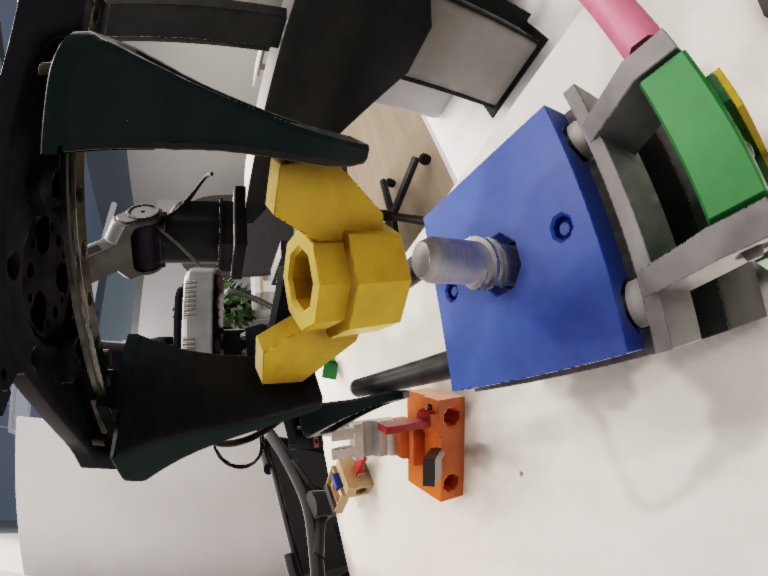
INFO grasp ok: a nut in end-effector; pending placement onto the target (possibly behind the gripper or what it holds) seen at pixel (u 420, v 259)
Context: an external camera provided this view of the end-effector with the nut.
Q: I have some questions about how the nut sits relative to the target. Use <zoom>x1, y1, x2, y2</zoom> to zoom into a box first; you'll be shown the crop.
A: <zoom>210, 170, 500, 460</zoom>
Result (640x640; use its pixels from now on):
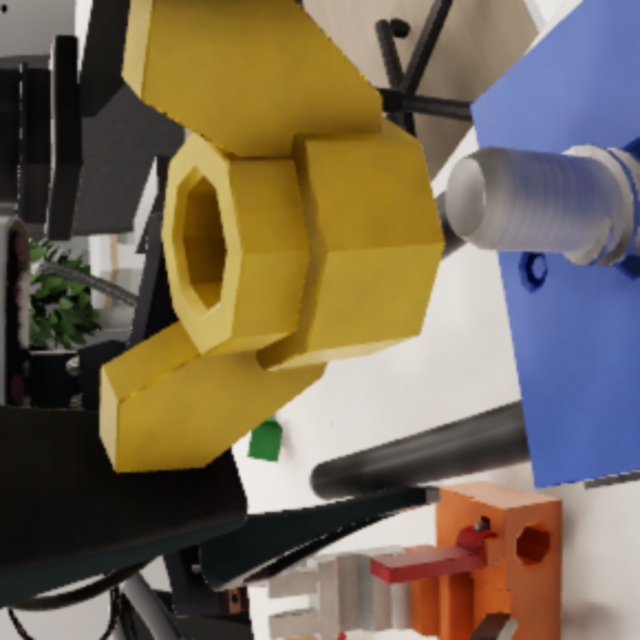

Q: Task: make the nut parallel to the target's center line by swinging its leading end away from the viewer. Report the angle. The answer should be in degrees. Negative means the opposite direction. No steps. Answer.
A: -8

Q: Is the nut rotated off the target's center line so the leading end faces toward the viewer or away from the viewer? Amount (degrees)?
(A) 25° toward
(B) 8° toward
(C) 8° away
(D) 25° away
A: C

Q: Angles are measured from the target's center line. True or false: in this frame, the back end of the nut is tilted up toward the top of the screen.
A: False

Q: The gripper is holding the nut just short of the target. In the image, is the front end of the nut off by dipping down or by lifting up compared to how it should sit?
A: up

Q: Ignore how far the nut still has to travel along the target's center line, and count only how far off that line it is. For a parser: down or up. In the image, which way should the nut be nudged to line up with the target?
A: up

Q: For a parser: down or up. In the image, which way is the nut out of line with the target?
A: down

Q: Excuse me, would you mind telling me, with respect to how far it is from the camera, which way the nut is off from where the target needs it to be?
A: Too far from the camera

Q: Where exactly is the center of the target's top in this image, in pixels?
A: (463, 196)

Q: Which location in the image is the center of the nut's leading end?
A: (371, 231)

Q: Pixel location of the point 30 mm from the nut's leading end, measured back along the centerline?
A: (175, 245)

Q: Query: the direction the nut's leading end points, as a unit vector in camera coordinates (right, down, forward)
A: [0.84, -0.07, 0.54]

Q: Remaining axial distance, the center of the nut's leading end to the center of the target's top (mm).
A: 14 mm

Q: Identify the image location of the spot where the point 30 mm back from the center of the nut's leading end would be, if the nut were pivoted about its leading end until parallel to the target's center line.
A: (167, 225)

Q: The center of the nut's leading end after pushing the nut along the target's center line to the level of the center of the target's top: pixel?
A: (454, 235)
